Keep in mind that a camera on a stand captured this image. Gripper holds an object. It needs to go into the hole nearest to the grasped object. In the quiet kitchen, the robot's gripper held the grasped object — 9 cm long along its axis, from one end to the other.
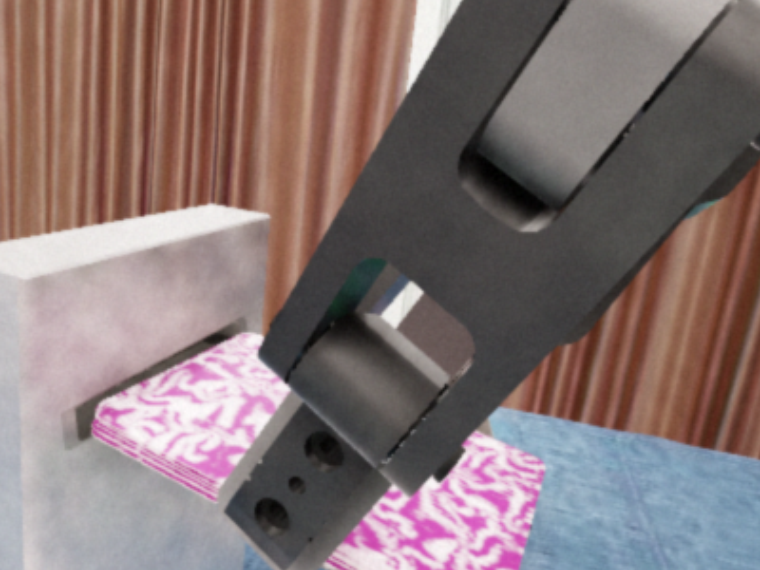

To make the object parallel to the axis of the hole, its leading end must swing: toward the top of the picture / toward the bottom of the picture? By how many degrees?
9° down
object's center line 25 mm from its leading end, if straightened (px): (266,396)
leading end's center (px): (178,370)
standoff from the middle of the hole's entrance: 1.6 mm
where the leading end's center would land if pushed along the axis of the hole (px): (173,369)
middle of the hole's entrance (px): (174,370)
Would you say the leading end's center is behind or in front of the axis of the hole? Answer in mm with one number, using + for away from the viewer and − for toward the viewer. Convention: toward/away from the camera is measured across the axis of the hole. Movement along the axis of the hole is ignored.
-0.6
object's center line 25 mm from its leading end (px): (261,411)
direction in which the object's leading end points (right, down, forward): [-0.88, -0.33, 0.33]
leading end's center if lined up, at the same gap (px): (179,371)
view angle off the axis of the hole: 57°
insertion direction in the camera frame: [-0.93, -0.19, 0.32]
